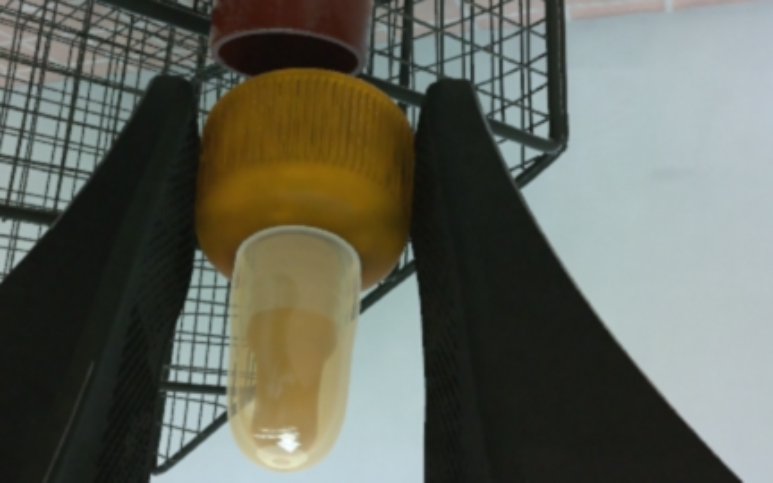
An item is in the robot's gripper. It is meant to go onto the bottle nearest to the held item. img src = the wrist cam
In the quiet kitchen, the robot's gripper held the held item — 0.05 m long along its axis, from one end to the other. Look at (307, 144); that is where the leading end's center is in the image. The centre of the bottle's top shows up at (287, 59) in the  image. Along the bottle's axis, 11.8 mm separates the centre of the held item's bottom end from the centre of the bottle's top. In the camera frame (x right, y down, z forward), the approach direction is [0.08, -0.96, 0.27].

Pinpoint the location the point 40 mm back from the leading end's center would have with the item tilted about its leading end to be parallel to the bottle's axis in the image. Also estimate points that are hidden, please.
(287, 417)
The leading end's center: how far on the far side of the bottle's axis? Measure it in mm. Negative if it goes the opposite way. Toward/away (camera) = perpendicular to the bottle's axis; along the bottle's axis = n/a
+4.6
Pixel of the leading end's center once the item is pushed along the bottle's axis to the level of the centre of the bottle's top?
(312, 71)
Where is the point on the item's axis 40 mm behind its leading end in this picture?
(291, 388)
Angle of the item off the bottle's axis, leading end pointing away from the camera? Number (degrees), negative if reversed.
+28
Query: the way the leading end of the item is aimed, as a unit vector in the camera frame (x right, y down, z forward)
[0.09, -0.72, 0.69]
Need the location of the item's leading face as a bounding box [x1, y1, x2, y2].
[203, 65, 414, 209]
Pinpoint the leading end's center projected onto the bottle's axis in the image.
(281, 134)
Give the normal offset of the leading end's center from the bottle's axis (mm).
6.1 mm
